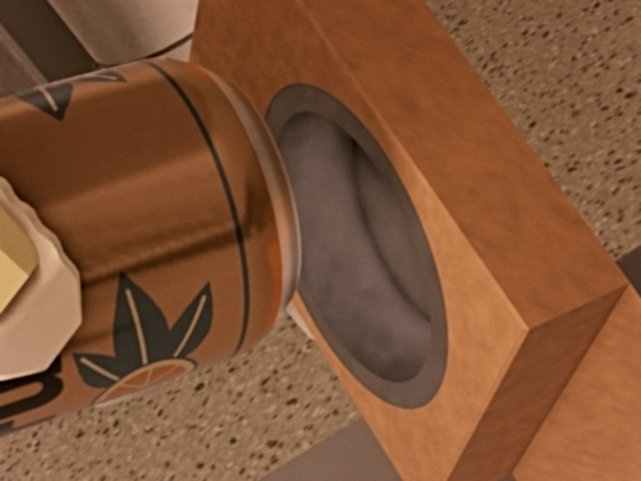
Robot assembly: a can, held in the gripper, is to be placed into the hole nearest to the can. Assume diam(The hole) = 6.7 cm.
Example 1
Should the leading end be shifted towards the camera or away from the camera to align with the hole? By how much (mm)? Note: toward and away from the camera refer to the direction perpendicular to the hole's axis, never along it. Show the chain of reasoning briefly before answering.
Leading end at (243, 193), hole at (348, 248)
Gap along the axis ≈ 27.7 mm
Pushed straight in, it lands at (353, 150)
Its miss has a component of 41.1 px towards the camera
Scale that way ≈ 1.84 px/mm
Offset = 41.1 / 1.84 = 22.3 mm
So: away, 22.3 mm

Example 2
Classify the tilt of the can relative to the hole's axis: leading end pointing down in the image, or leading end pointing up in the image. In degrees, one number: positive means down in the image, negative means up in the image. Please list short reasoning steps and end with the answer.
Leading end at (243, 193)
30 mm back along its center line: (114, 231)
If it were straight, that would be at (117, 242)
The difference has a component of 11.4 px up in the image
At about 4.86 px/mm, that's 11.4 / 4.86 = 2.3 mm
Its back end leans asin(2.3 / 30) = 4° that way, so its leading end points down in the image
So: 4

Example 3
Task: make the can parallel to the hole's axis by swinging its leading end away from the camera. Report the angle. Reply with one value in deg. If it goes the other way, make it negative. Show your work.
Leading end at (243, 193)
30 mm back along its center line: (114, 231)
If it were straight, that would be at (117, 242)
The difference has a component of 0.7 px towards the camera
At about 1.42 px/mm, that's 0.7 / 1.42 = 0.5 mm
Its back end leans asin(0.5 / 30) = 1° that way, so its leading end points away from the camera
So: -1

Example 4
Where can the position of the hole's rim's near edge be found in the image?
(408, 228)

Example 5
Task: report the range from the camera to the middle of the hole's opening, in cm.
39.6 cm

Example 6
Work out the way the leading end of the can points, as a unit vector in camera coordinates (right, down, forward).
[0.87, -0.28, 0.41]
